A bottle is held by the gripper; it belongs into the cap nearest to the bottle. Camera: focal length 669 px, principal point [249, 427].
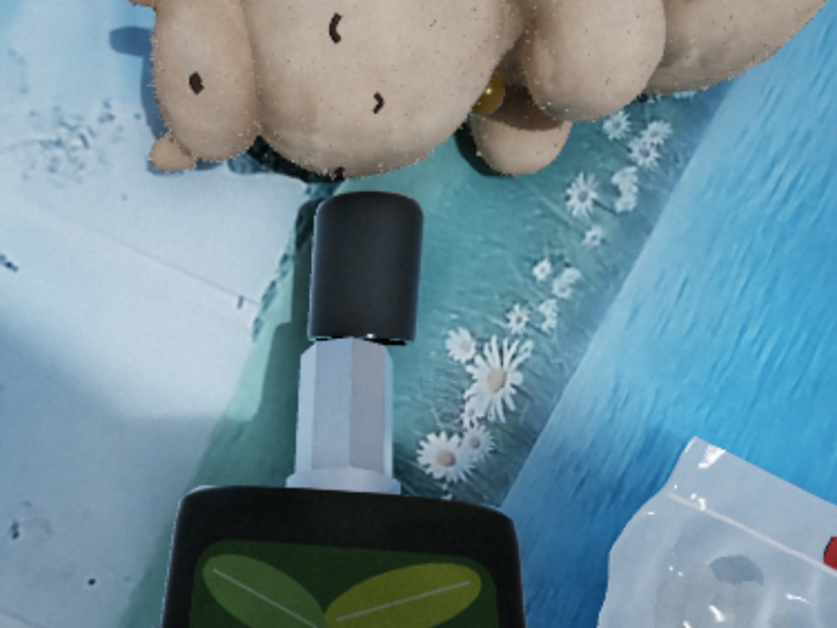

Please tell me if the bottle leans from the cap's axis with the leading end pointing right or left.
left
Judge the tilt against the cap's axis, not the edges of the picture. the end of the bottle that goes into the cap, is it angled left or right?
left
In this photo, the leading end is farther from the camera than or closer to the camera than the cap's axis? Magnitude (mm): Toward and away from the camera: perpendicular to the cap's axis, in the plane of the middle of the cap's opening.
Hard to tell from this view: somewhere between 17 mm closer and 4 mm farther. I'd look again from closer, or from another side.
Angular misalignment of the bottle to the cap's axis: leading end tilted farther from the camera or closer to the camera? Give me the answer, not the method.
farther
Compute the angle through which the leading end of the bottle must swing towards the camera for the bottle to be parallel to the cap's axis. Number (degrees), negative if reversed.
+22
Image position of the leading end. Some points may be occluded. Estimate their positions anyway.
[346, 358]
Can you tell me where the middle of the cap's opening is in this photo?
[361, 341]
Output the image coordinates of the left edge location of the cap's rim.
[315, 339]
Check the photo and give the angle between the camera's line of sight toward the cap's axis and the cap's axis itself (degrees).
85
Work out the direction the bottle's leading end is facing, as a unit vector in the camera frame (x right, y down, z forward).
[0.08, -0.94, 0.33]
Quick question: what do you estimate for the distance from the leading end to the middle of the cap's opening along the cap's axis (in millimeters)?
4
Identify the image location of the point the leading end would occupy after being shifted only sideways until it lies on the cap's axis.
[359, 362]
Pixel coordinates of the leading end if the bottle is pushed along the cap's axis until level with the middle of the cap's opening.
[348, 336]
